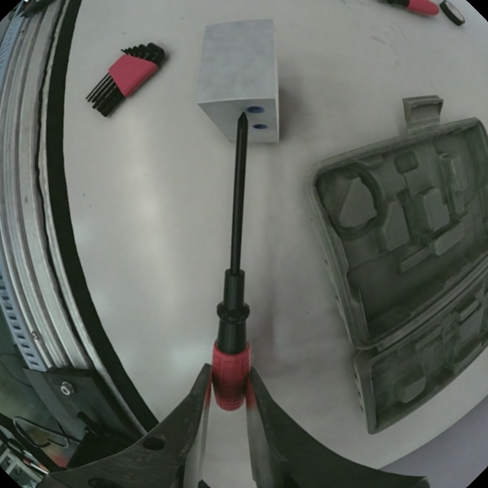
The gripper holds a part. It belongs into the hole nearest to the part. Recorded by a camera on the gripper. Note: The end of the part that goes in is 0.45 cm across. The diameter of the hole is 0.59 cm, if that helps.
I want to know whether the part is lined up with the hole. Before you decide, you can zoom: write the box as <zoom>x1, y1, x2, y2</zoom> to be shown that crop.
<zoom>190, 90, 290, 190</zoom>
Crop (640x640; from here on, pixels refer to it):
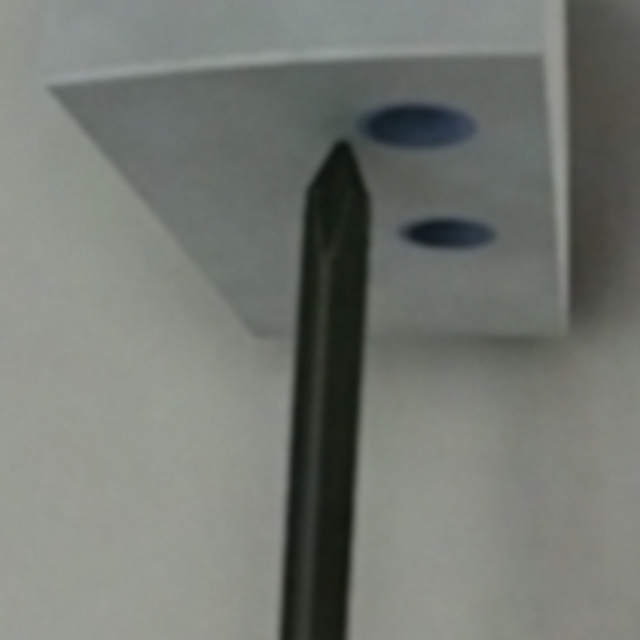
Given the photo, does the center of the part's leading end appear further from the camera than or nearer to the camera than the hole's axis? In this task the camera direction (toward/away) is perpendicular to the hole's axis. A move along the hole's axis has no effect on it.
further
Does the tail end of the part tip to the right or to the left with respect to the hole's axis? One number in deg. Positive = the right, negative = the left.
-2
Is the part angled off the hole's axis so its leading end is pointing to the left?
no
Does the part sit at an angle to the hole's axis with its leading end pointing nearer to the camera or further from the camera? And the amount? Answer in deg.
nearer, 8°
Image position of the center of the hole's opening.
(416, 126)
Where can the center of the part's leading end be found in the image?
(342, 141)
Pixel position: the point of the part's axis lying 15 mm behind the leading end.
(328, 370)
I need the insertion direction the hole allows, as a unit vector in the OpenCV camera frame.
[0.03, -0.99, -0.15]
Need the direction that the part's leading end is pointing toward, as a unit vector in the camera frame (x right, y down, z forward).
[0.06, -0.96, -0.29]
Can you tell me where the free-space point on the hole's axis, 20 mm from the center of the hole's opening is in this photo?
(409, 435)
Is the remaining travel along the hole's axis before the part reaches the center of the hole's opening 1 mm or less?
yes
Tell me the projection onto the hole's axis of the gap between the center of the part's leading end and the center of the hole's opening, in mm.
0.2 mm
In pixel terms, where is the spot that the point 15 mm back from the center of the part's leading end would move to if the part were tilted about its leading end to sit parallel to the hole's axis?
(335, 364)
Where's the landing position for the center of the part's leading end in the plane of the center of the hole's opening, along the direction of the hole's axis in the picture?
(342, 138)
